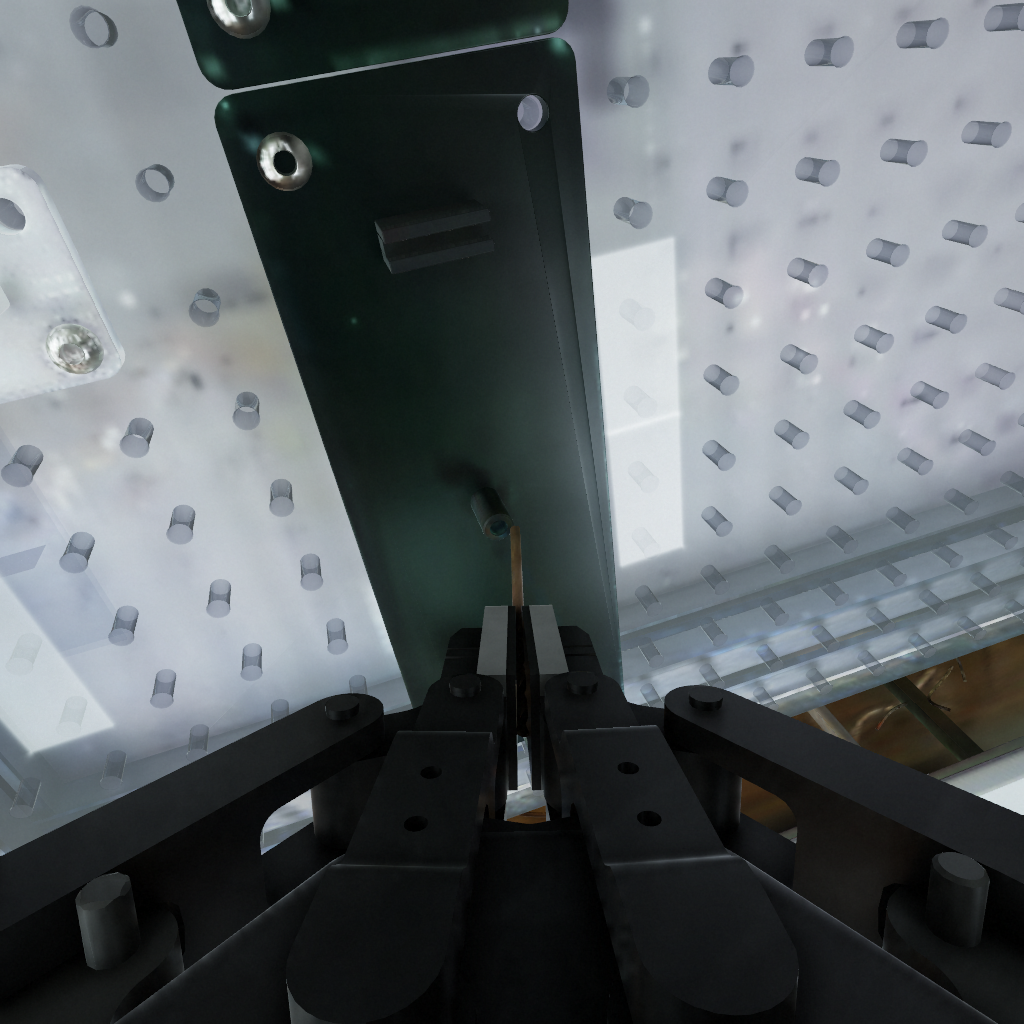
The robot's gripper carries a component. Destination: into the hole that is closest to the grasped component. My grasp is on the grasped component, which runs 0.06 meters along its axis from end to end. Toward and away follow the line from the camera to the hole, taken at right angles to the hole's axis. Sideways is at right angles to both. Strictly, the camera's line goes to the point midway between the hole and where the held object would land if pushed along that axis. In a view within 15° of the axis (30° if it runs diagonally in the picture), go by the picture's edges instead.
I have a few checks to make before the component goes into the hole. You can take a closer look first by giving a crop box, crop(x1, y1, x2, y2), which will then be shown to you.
crop(470, 500, 600, 630)
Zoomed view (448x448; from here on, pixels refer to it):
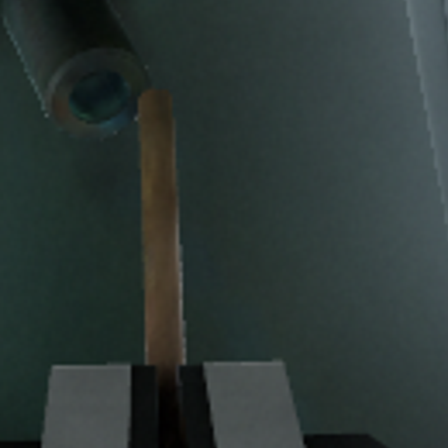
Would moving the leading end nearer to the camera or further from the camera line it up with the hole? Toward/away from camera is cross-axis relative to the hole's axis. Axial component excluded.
nearer
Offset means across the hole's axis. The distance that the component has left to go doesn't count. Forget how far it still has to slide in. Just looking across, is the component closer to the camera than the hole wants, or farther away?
farther away
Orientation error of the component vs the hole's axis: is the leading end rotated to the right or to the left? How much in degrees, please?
right, 16.2 deg
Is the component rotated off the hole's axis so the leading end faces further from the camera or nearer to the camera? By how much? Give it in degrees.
0.0 deg
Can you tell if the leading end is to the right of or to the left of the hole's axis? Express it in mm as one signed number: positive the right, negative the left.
3.6
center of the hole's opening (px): (99, 97)
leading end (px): (155, 98)
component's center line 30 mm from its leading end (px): (166, 402)
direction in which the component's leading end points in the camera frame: [-0.02, -0.62, 0.78]
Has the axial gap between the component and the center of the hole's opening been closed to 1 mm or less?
yes
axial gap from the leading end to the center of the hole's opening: 0.7 mm
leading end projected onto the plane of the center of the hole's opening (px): (153, 93)
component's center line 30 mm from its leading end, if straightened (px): (290, 353)
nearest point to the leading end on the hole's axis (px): (101, 102)
